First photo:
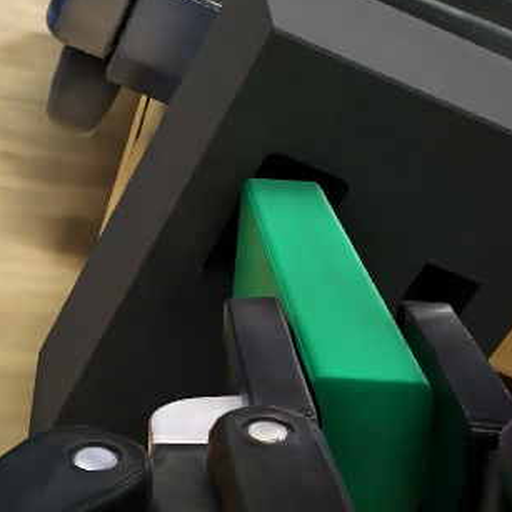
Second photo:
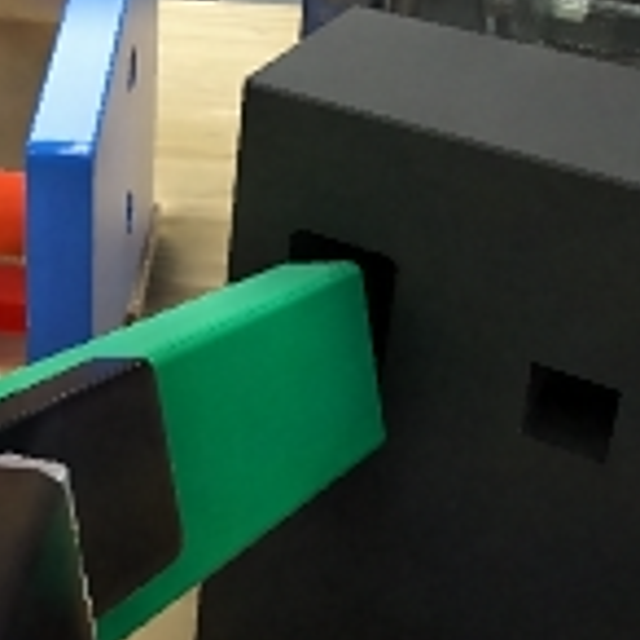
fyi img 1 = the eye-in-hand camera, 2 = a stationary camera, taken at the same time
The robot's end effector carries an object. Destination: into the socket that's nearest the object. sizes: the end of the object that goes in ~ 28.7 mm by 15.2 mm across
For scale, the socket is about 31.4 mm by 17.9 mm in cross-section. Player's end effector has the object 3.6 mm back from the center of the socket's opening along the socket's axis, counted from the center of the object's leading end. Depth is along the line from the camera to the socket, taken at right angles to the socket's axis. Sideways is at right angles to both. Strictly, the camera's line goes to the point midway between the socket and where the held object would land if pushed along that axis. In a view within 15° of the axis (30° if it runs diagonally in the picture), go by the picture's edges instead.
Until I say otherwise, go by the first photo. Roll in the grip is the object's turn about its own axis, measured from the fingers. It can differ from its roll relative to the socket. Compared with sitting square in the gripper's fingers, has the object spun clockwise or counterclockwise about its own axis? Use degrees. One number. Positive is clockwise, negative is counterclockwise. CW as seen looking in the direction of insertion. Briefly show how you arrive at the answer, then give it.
Across its leading end, its midline runs from (236, 247) to (314, 252)
Square in the fingers, that would run from (236, 249) to (314, 251)
So it's rolled about 2° clockwise
Final answer: 2

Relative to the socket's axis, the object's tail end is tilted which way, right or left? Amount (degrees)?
Right, 3°

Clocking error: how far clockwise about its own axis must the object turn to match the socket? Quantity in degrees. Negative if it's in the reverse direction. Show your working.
Across its leading end, its midline runs from (236, 247) to (314, 252)
Matched to the socket, that would run from (240, 234) to (310, 265)
So it's rolled about 21° counterclockwise
Final answer: 21

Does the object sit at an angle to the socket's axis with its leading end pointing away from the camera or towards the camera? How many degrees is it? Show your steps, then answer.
If it were straight, the object would be seen about 33° from end-on
It's seen about 20° from end-on
Its tail end leans 33 - 20 = 13° towards the camera, so its leading end points away from the camera
Final answer: Away, 13°

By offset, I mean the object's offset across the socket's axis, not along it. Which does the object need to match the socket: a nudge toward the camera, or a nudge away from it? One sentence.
It needs a nudge toward the camera.

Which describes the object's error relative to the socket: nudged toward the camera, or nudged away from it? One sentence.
It's nudged away from the camera.

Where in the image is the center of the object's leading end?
(275, 250)

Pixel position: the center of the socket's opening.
(273, 230)

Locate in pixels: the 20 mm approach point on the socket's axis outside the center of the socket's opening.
(283, 287)

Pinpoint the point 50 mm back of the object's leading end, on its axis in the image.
(312, 354)

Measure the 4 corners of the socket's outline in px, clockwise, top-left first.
(270, 149), (353, 183), (275, 305), (196, 273)

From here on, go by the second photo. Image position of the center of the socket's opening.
(333, 329)

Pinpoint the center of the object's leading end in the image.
(330, 353)

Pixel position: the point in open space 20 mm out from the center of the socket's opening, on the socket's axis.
(280, 391)

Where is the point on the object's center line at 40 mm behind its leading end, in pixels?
(195, 429)

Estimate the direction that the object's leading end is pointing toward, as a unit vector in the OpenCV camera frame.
[0.56, -0.05, 0.83]

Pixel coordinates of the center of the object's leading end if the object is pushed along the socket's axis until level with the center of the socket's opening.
(339, 342)

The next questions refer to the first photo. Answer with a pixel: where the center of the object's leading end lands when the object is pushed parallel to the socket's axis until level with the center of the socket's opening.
(273, 240)

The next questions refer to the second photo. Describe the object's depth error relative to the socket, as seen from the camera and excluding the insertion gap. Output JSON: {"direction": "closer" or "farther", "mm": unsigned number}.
{"direction": "farther", "mm": 1.3}
